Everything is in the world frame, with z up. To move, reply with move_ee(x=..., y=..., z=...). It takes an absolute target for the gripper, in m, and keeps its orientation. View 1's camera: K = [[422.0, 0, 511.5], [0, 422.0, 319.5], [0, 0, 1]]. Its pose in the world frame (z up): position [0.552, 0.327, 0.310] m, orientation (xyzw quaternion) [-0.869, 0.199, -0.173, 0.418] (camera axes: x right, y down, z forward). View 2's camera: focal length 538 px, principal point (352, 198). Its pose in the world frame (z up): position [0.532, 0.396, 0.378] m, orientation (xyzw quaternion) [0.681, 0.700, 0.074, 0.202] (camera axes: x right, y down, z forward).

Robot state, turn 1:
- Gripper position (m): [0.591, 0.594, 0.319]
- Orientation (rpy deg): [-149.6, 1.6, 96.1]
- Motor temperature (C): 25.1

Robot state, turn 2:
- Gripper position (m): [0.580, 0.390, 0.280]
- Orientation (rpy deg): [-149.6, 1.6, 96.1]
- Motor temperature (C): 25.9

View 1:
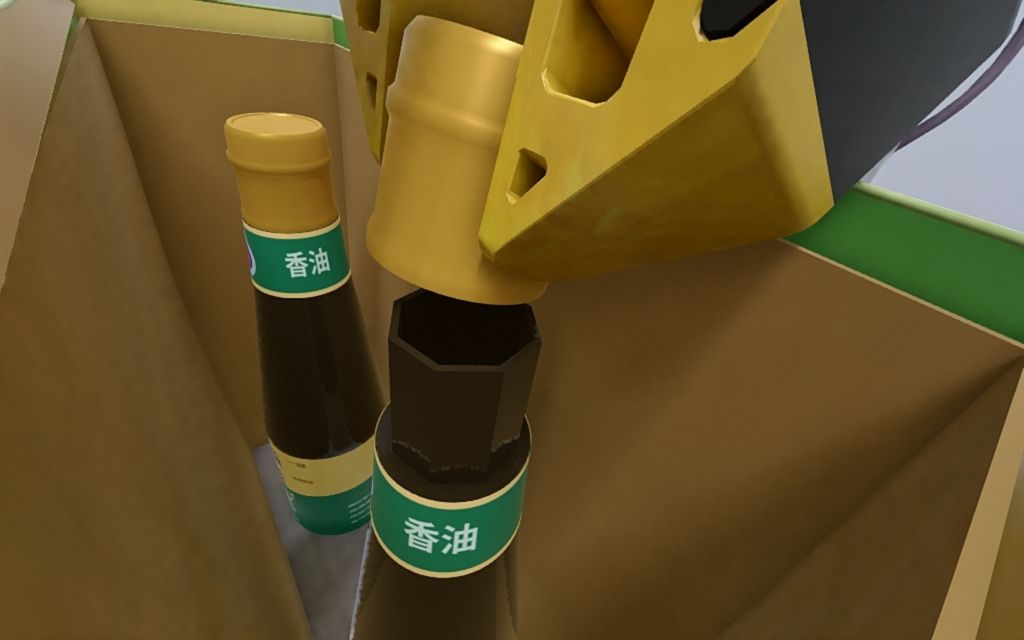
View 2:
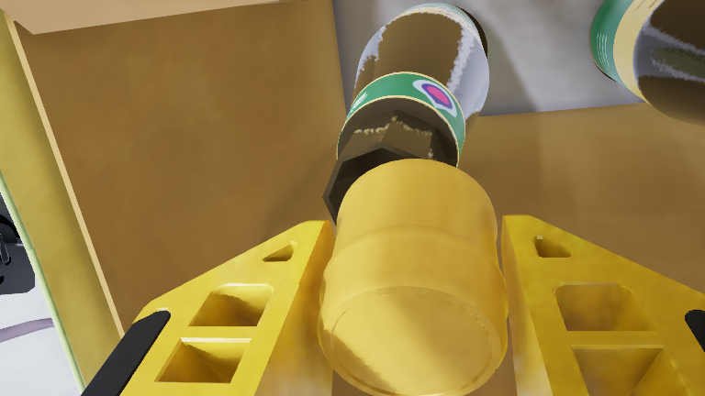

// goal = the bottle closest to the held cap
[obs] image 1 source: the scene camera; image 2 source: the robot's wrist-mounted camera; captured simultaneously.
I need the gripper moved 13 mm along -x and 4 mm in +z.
move_ee(x=0.567, y=0.390, z=0.284)
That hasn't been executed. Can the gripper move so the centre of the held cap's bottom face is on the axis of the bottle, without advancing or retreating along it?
move_ee(x=0.578, y=0.382, z=0.280)
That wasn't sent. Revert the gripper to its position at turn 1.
move_ee(x=0.591, y=0.594, z=0.319)
